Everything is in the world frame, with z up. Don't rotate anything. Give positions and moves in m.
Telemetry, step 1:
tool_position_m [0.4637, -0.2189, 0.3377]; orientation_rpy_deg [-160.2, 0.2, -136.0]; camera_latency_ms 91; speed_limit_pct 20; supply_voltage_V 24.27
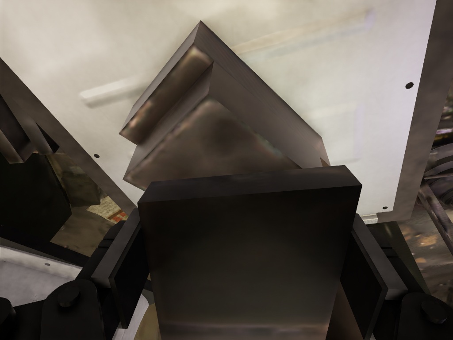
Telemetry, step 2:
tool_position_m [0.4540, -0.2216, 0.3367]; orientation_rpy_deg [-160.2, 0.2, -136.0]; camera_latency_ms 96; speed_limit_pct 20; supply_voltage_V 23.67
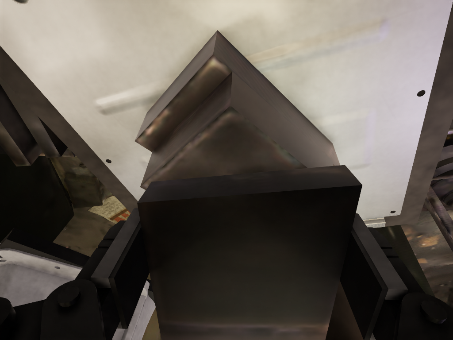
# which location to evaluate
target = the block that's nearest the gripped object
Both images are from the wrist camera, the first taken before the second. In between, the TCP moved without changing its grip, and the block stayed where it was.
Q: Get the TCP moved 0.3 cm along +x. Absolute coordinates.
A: [0.4570, -0.2216, 0.3367]
